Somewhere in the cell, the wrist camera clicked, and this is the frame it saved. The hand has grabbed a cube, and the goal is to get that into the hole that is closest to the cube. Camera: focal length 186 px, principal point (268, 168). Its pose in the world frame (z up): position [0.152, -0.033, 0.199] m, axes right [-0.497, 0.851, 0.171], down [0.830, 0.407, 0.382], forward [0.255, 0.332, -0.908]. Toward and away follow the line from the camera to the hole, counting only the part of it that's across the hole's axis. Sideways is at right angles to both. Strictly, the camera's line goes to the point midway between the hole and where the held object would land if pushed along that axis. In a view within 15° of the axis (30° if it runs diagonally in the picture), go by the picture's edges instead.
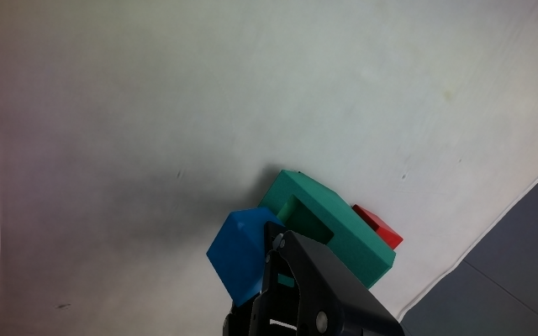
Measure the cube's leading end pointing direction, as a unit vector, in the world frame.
[-0.02, 0.79, -0.61]
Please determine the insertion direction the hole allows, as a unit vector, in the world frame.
[0.00, 0.83, -0.56]
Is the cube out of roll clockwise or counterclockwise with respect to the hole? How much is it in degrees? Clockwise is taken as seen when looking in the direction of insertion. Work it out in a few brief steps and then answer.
Across its leading end, its midline runs from (254, 223) to (288, 263)
Matched to the hole, that would run from (254, 223) to (287, 263)
So it's rolled about 1° counterclockwise
Final answer: counterclockwise, 1 degree
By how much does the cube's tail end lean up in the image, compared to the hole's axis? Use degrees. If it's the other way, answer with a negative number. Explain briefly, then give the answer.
Leading end at (270, 242)
30 mm back along its center line: (249, 250)
If it were straight, that would be at (248, 248)
The difference has a component of 2.3 px down in the image
At about 1.27 px/mm, that's 2.3 / 1.27 = 1.8 mm
Its tail end leans asin(1.8 / 30) = 3° that way, so its leading end points up in the image
Final answer: -3
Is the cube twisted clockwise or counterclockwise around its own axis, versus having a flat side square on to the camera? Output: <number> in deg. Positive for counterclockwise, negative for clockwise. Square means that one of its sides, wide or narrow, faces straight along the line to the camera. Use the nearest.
+25
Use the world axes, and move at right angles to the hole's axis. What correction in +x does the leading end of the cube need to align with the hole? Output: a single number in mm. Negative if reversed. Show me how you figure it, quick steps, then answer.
Move down in the image ≈ -1.4 mm, along [0.52, 0.48, 0.71]
Move away from the camera ≈ -28.9 mm, along [0.86, -0.29, -0.43]
x: -1.4 × 0.52 + -28.9 × 0.86 = -25.6 mm
Final answer: -25.6
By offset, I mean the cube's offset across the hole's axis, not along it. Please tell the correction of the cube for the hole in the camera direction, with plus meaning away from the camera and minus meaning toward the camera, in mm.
-28.9 mm
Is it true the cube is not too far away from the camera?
No
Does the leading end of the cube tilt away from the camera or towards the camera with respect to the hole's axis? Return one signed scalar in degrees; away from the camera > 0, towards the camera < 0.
+1
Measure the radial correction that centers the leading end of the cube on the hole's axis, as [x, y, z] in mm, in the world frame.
[-25.4, 7.6, 11.4]
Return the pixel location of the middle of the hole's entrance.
(296, 232)
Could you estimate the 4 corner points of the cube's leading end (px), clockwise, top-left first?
(266, 205), (303, 244), (274, 281), (243, 240)
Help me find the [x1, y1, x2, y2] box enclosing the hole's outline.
[265, 193, 335, 275]
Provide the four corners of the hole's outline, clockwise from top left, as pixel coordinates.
(292, 193), (335, 234), (299, 275), (265, 231)
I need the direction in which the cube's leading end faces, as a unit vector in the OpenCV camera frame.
[0.58, 0.08, 0.81]
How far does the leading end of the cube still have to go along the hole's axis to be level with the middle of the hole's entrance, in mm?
4.2 mm
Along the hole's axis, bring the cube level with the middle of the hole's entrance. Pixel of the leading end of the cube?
(272, 241)
